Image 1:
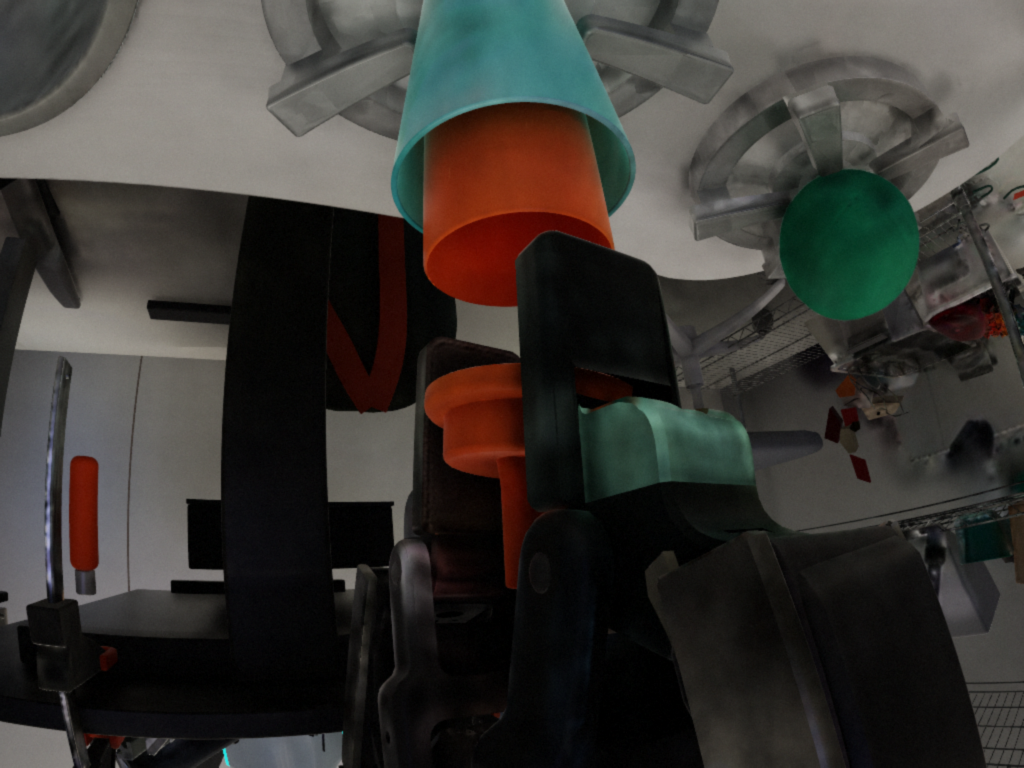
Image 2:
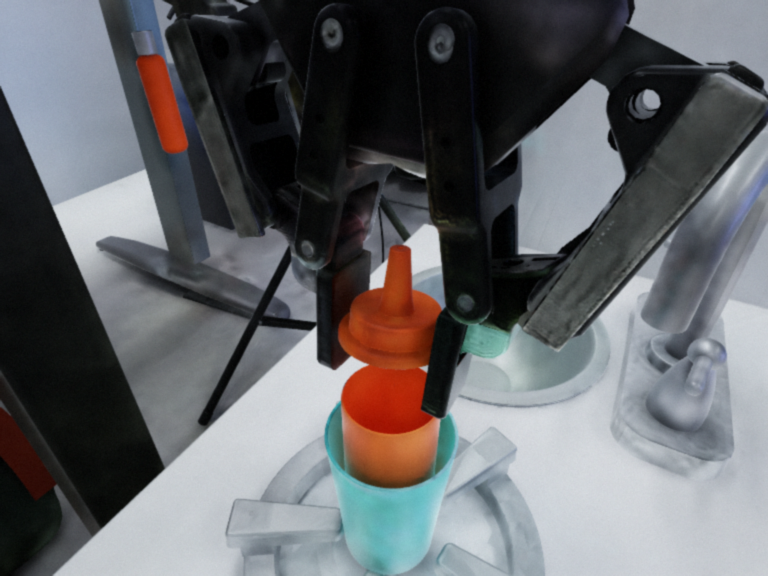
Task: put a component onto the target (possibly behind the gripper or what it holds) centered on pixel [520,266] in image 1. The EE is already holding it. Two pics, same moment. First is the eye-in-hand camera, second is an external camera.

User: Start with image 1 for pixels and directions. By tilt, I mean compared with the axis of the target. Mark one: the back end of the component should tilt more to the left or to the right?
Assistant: right
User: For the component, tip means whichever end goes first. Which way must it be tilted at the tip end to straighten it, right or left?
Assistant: left
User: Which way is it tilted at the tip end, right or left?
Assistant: right
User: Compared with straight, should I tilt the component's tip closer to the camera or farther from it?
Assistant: Closer to the camera.
